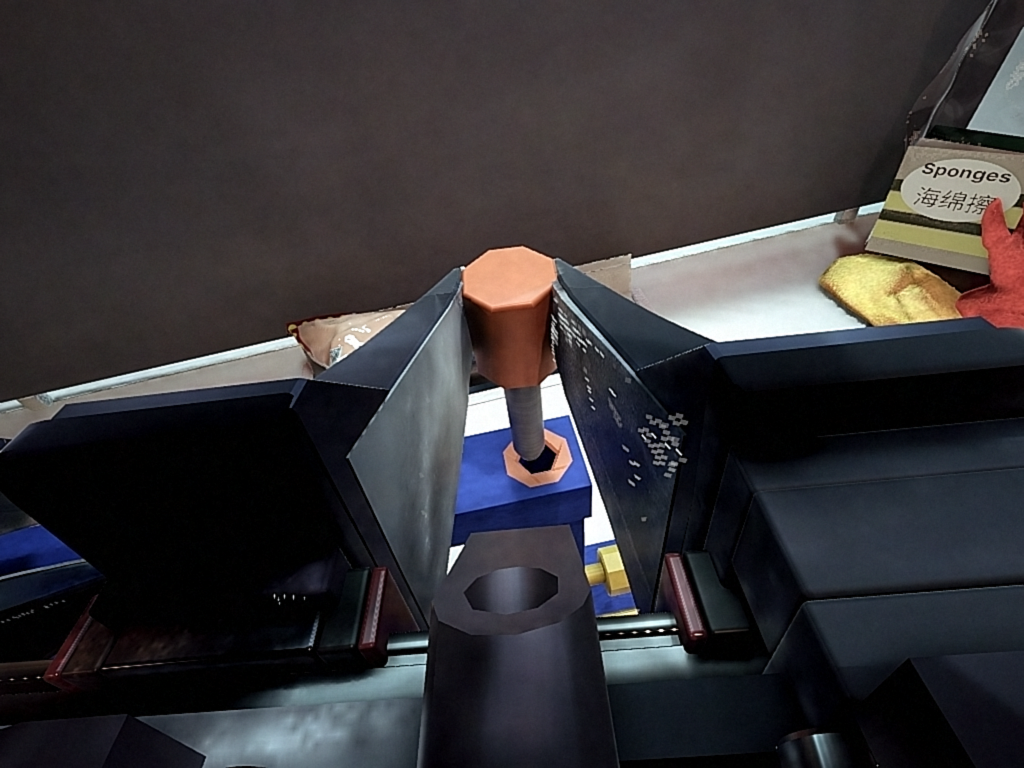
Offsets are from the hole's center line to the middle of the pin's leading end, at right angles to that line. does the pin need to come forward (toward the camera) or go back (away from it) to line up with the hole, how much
back, 4 mm
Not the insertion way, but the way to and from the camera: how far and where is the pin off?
4 mm too close to the camera
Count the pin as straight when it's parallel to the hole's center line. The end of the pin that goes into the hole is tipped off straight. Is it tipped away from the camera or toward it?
away
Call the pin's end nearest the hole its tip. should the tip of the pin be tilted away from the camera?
no
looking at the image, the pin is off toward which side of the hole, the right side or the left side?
the left side
